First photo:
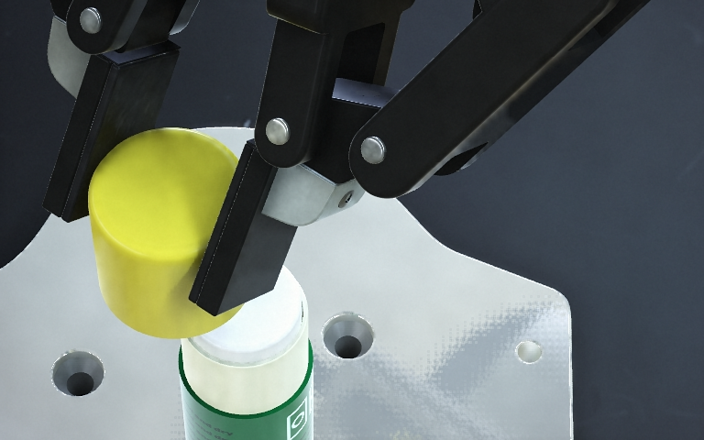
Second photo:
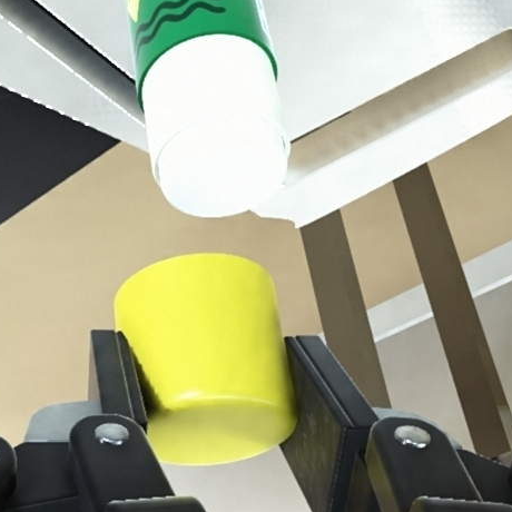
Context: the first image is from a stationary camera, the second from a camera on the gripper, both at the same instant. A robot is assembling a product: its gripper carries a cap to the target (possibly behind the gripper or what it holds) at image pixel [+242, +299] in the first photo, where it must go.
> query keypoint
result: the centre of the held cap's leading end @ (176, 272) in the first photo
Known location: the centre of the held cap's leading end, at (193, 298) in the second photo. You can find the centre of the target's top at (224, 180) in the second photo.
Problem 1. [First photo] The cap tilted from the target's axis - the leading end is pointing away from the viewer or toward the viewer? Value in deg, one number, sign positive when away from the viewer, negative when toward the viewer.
-1
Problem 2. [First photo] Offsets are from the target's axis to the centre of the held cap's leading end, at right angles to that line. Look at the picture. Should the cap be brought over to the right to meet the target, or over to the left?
right
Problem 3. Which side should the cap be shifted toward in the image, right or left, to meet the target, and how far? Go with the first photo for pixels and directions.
Right, 13 mm
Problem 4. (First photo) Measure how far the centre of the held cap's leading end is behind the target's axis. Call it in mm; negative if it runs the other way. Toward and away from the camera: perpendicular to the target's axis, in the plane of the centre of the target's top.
-4
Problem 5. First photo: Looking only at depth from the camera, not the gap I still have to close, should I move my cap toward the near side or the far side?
Toward the far side.
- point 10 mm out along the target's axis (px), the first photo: (241, 274)
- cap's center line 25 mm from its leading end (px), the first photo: (169, 202)
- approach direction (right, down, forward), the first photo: [-0.01, 0.54, 0.84]
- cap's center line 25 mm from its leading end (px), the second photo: (209, 414)
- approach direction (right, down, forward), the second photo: [-0.05, -0.87, 0.49]
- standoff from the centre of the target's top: 20 mm
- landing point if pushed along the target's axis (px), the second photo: (181, 219)
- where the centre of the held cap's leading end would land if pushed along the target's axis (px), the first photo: (181, 321)
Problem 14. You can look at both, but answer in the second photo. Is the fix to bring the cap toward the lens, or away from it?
Toward the lens, 10 mm.
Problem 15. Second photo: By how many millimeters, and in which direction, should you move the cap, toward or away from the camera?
10 mm toward the camera
